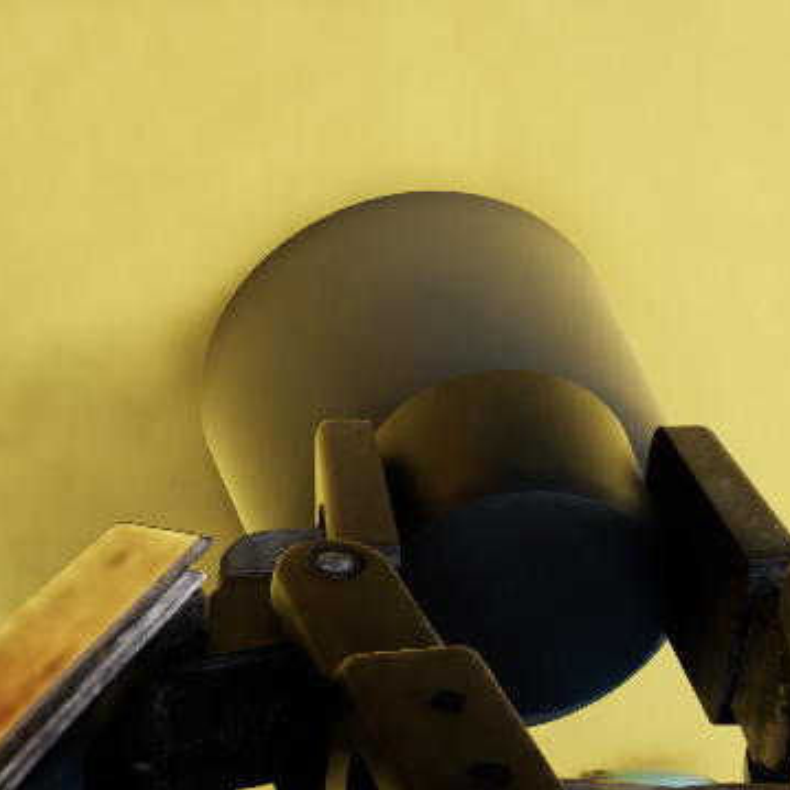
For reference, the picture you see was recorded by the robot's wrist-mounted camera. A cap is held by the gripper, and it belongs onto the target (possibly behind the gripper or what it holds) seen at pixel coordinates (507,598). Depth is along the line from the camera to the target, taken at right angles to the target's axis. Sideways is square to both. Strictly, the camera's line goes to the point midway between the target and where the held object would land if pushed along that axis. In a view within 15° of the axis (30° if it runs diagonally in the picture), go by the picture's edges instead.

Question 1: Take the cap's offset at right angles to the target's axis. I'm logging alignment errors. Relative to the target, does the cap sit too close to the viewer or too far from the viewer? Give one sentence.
It sits too close to the viewer.
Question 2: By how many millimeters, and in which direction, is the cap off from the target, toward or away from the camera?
25.0 mm toward the camera
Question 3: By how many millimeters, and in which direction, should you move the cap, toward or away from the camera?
25.0 mm away from the camera
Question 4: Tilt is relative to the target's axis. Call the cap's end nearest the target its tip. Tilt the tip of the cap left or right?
Left
